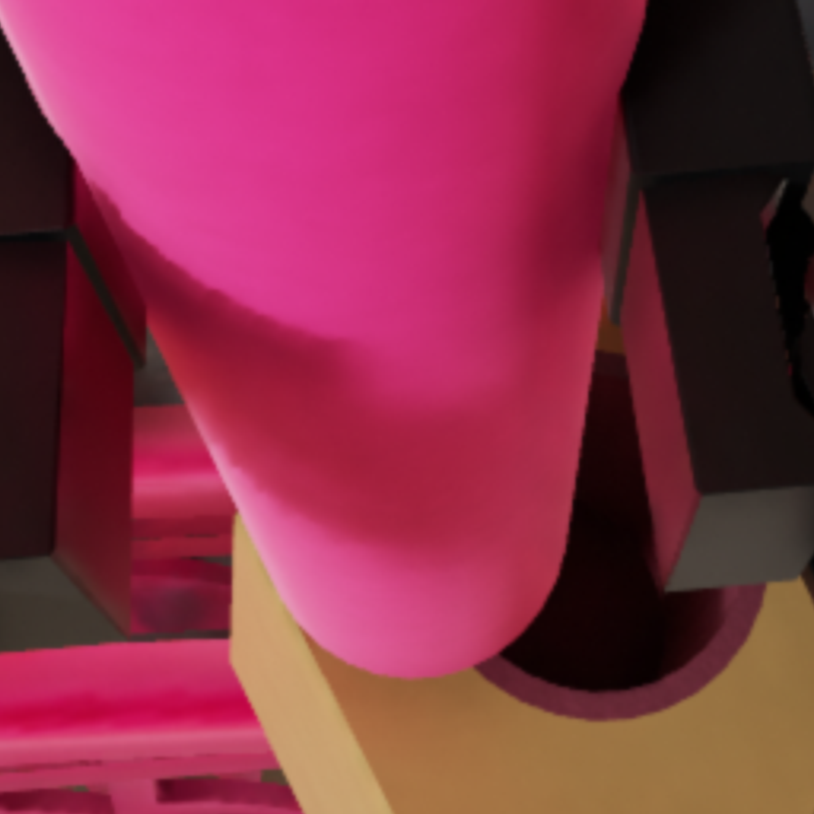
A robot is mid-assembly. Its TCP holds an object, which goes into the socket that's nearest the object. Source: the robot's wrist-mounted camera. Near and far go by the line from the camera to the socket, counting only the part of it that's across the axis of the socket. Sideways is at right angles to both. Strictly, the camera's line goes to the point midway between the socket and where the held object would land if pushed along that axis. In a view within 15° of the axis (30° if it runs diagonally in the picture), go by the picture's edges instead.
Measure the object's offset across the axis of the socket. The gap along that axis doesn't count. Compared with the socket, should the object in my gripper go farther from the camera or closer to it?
It should go farther from the camera.
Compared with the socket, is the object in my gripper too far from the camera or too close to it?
It's too close to the camera.
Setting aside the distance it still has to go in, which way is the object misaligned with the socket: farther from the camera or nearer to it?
Nearer
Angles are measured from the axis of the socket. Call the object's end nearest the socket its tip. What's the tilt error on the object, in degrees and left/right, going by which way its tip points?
5° right
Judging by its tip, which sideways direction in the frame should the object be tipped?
Left
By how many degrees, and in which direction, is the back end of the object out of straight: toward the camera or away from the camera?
6°, toward the camera
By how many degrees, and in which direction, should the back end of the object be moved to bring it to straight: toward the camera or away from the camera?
6°, away from the camera
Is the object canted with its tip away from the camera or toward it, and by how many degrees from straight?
Tip away from the camera, 6°
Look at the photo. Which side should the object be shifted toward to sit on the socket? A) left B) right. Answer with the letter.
B
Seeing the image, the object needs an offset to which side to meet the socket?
The right
